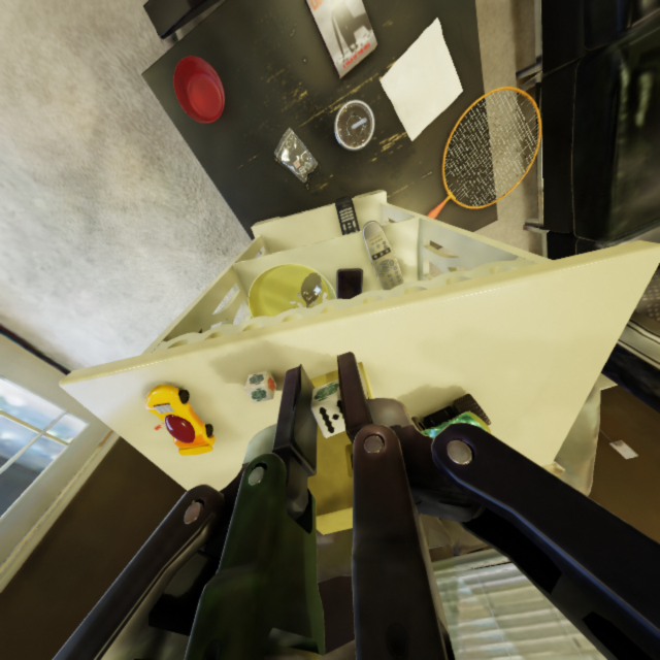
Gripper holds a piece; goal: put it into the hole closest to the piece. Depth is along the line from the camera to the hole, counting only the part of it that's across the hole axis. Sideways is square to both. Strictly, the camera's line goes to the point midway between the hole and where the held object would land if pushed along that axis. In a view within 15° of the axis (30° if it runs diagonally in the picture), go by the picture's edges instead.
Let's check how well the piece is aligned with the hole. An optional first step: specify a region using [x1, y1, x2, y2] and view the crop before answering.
[290, 350, 430, 490]
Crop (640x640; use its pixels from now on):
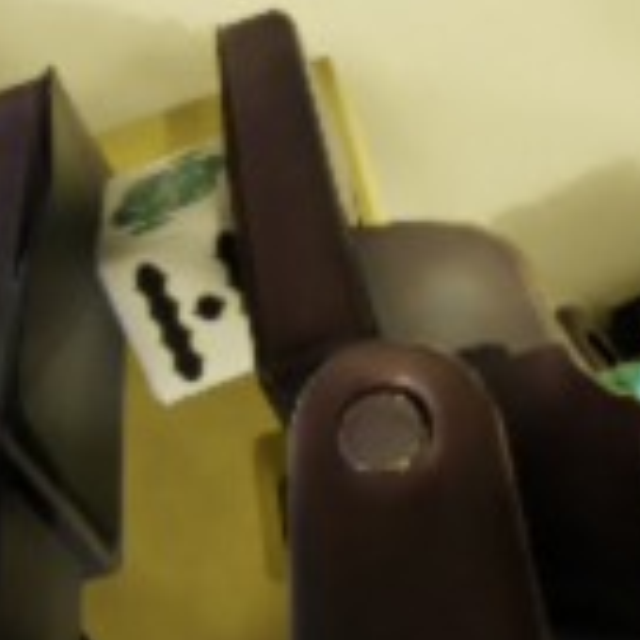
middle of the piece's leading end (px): x=231, y=328
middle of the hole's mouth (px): x=328, y=488
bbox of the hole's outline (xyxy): [249, 399, 418, 586]
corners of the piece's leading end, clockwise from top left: x=150, y=311, x=292, y=255, x=324, y=348, x=159, y=413
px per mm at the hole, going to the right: 9.0
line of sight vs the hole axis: 30.8 deg
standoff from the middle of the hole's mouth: 31.7 mm
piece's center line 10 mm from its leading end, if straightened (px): x=194, y=266
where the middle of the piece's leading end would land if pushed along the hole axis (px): x=327, y=490

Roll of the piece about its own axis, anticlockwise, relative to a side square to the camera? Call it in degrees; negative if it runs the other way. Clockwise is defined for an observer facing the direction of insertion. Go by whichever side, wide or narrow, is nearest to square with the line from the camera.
-6.6

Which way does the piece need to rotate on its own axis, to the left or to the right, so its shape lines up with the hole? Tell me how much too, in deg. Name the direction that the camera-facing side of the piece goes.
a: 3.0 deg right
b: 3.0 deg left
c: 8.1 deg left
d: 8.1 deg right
c

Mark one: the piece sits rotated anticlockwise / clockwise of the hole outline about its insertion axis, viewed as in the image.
anticlockwise

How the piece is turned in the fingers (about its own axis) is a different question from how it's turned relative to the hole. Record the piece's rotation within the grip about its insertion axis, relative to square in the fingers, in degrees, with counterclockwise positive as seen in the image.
+9.3°

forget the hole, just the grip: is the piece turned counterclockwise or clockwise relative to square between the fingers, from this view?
counterclockwise

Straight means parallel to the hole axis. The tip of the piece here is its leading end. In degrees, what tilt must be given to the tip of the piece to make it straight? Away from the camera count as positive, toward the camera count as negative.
+17.5°
